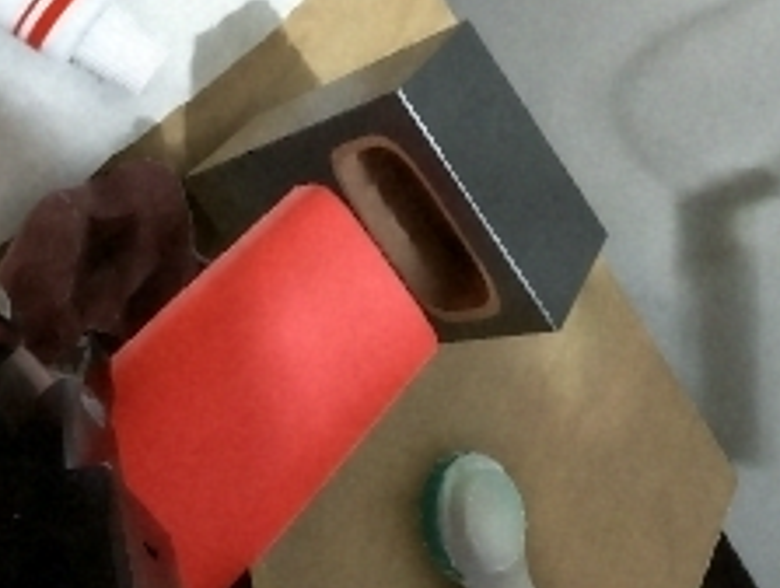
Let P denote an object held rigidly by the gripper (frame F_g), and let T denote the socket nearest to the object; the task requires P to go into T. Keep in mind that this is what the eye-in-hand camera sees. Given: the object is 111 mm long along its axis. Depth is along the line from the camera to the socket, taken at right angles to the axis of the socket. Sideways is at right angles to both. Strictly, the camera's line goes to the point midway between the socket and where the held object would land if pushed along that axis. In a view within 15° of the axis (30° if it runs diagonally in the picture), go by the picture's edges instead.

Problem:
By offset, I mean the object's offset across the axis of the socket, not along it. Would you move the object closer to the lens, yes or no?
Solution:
No

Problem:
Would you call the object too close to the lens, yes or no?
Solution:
Yes

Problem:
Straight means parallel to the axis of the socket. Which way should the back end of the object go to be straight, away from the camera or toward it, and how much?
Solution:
Toward the camera, 15 degrees.

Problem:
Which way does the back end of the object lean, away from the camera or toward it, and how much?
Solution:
Away from the camera, 15 degrees.

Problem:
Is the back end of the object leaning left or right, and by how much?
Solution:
Left, 5°
